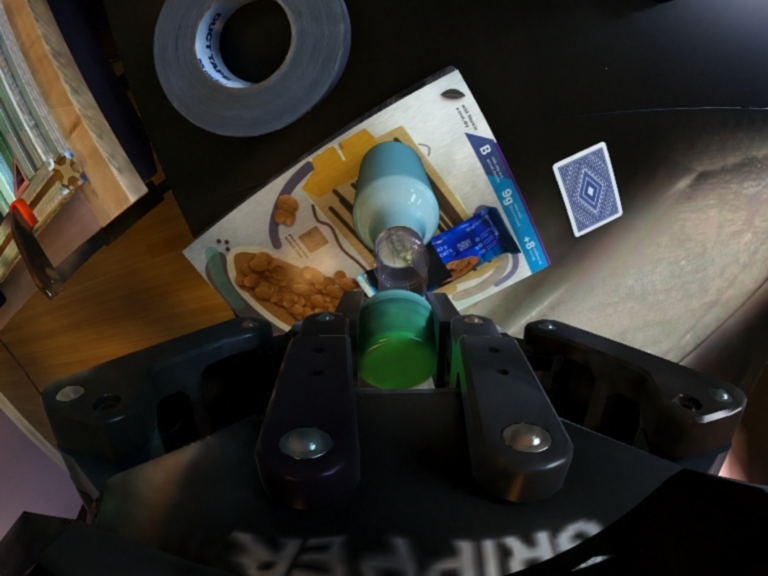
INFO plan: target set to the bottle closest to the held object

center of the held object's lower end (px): [395, 319]
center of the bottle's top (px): [402, 285]
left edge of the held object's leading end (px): [356, 322]
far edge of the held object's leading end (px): [397, 347]
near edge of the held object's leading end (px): [393, 288]
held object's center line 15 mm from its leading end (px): [396, 353]
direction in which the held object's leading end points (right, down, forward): [0.00, -0.60, 0.80]
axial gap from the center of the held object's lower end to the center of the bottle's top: 26.2 mm
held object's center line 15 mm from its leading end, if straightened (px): [397, 351]
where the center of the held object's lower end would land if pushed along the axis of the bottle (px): [393, 277]
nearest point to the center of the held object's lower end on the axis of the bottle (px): [406, 328]
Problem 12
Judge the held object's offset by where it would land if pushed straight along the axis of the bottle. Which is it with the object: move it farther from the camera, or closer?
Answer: Move it farther from the camera, 4.1 mm.
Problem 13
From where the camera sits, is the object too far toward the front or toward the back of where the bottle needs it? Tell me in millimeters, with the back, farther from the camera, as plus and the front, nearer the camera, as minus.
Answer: -4.1 mm
